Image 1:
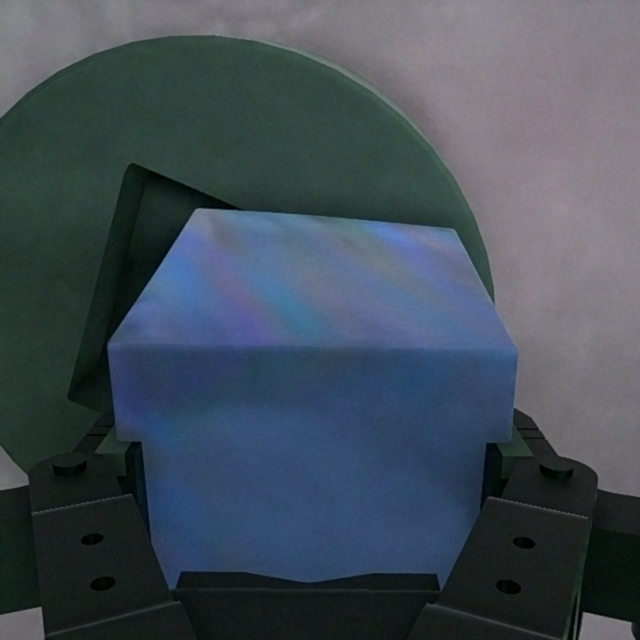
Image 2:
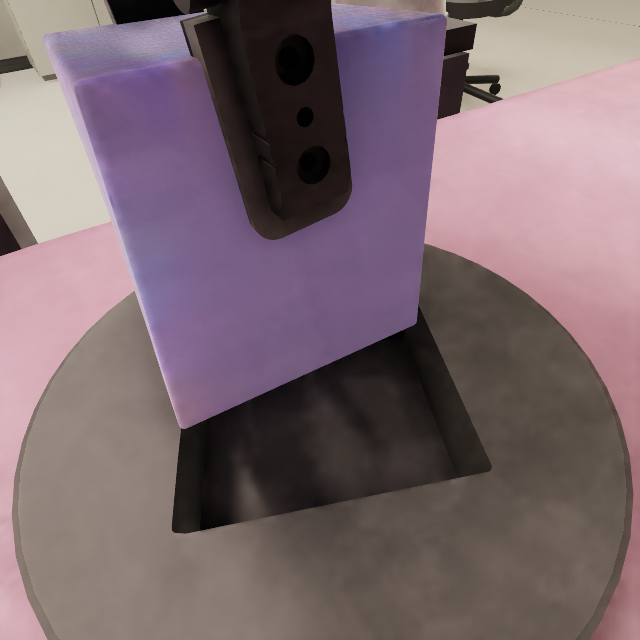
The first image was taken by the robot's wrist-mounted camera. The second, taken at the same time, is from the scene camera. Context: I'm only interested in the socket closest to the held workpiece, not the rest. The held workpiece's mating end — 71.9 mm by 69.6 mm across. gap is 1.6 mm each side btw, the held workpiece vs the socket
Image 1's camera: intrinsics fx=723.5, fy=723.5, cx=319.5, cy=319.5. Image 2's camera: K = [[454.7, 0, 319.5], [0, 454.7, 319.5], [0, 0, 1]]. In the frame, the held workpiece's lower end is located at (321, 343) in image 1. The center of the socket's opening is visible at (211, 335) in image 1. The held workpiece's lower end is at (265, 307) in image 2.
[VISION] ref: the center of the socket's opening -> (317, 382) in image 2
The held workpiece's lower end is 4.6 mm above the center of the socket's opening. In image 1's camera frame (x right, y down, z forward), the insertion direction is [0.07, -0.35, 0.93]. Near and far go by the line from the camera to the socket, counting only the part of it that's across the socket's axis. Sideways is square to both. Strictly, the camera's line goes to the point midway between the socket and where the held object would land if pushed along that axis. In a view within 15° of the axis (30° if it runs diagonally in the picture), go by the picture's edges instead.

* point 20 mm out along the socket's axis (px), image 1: (195, 364)
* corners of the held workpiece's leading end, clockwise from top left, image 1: (194, 207), (463, 221), (433, 462), (197, 450)
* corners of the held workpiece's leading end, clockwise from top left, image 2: (133, 289), (316, 231), (423, 329), (182, 432)
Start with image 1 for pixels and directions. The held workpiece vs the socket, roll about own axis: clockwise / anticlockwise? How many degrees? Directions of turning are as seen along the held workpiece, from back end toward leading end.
anticlockwise, 19°
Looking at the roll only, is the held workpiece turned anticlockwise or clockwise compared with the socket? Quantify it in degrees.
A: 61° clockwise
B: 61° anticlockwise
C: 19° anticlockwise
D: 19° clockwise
C
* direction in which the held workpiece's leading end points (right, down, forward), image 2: [0.07, 0.76, 0.64]
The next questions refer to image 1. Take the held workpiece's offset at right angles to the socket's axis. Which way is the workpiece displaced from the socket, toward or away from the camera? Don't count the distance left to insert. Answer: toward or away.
toward
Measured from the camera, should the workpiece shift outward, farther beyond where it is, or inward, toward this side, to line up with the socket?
Outward
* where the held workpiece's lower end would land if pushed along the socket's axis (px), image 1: (323, 337)
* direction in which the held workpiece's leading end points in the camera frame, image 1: [0.01, -0.36, 0.93]
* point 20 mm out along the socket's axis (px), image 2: (313, 332)
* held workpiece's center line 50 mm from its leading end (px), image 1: (321, 436)
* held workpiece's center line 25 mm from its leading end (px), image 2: (252, 239)
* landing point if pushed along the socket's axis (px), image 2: (267, 318)
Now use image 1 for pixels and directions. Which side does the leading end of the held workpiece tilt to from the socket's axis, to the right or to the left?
left
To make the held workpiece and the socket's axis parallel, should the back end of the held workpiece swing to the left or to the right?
left
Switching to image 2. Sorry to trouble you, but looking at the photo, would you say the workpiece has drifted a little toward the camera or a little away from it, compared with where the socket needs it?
away
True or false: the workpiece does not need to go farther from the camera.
True
